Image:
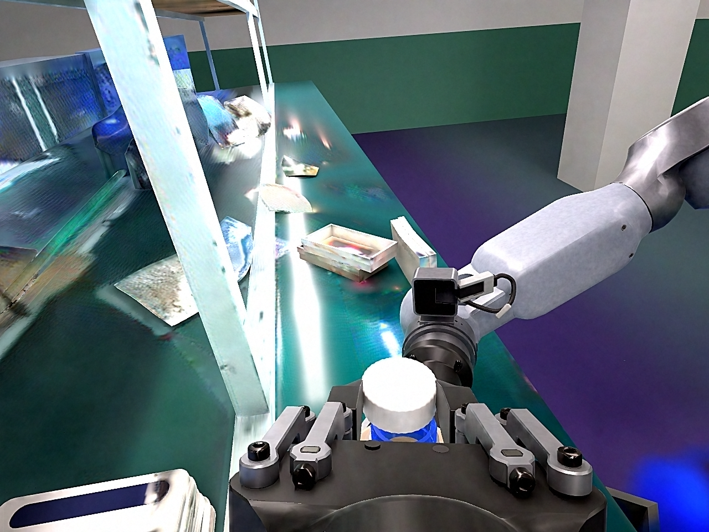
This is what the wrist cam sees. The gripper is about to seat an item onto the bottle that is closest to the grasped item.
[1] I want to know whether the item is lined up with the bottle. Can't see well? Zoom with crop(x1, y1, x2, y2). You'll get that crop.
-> crop(340, 350, 460, 470)
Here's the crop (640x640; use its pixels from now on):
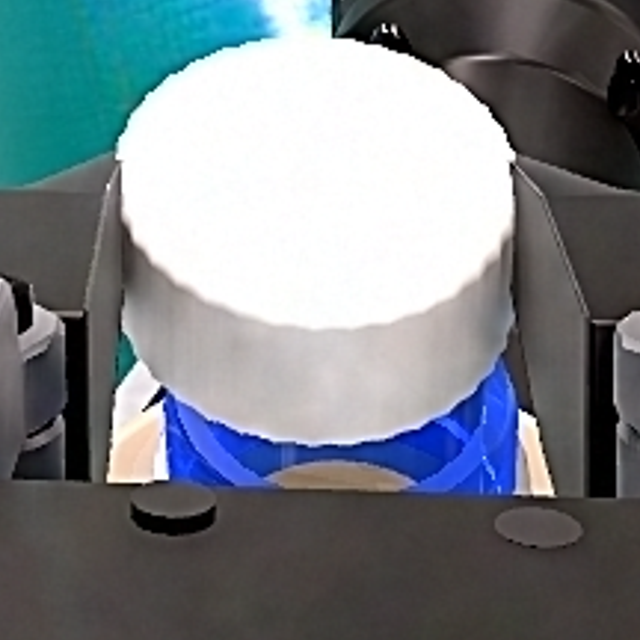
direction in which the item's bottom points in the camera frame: [0.04, 0.87, 0.48]

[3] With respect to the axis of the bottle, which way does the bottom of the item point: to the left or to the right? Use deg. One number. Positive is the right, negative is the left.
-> -1.6

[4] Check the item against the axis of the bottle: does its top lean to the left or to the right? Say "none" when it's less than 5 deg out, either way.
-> none
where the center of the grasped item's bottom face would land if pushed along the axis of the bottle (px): (313, 307)
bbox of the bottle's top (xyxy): [172, 257, 509, 518]
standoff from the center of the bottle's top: 2.5 mm
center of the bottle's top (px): (339, 379)
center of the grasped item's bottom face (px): (313, 287)
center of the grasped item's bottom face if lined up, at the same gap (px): (339, 359)

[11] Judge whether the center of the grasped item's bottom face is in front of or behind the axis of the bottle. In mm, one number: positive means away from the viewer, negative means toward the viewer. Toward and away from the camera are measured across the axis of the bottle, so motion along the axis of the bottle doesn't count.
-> 8.7

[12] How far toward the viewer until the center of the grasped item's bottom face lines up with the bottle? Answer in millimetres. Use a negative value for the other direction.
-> 8.7

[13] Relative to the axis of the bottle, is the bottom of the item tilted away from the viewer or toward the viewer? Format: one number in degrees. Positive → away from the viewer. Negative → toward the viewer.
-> 0.7
